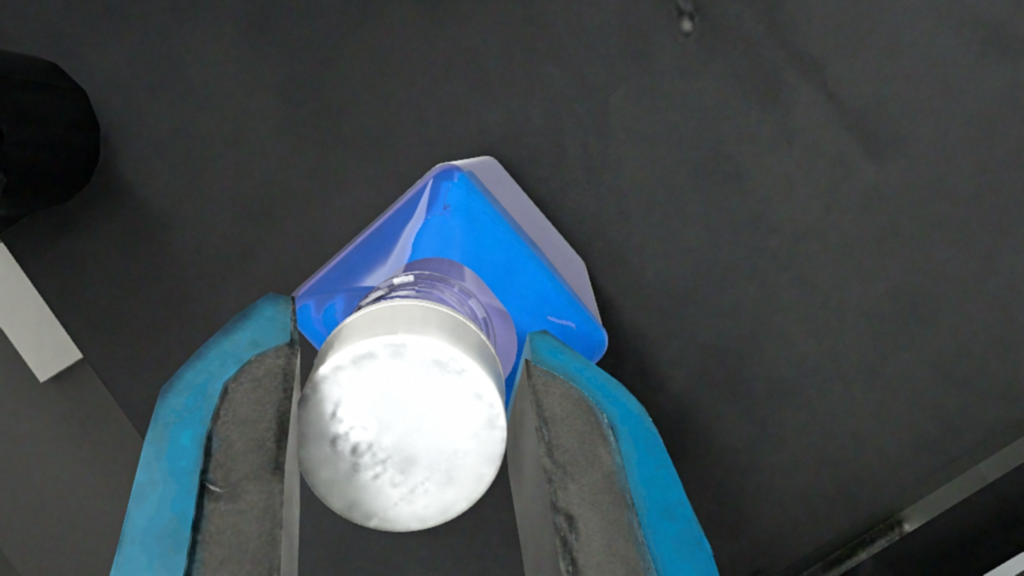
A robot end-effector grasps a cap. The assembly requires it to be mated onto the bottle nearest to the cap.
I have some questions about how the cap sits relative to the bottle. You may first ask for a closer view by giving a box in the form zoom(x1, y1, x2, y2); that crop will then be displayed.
zoom(250, 256, 570, 576)
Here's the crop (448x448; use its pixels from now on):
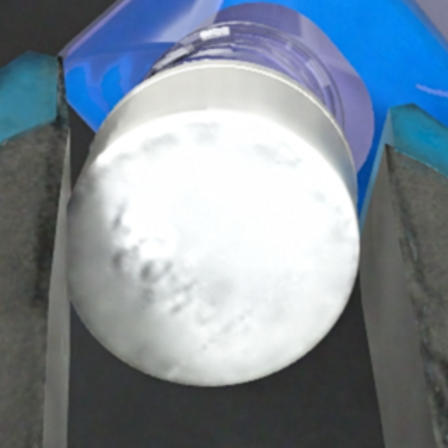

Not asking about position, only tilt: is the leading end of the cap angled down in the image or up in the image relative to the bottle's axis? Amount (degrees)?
up, 3°

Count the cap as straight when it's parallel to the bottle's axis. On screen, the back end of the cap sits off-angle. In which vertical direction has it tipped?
Down

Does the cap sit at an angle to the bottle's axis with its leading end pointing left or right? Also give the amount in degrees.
left, 7°

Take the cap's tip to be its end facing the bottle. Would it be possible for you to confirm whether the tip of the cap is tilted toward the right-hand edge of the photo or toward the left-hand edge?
It is tilted toward the left-hand edge.

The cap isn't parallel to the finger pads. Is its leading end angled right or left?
right

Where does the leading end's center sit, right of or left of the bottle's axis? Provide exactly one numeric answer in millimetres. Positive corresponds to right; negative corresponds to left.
4

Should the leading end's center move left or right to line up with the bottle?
left

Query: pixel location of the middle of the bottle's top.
(215, 154)

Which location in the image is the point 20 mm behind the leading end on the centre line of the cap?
(211, 245)

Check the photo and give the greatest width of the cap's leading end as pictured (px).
272 px

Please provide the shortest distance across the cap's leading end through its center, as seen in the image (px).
252 px

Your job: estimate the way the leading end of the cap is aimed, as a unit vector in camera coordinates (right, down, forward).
[-0.07, -0.24, 0.97]

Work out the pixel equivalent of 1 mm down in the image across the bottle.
5.8

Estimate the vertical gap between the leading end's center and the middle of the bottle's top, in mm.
17 mm

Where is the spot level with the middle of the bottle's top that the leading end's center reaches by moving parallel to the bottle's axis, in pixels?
(240, 157)
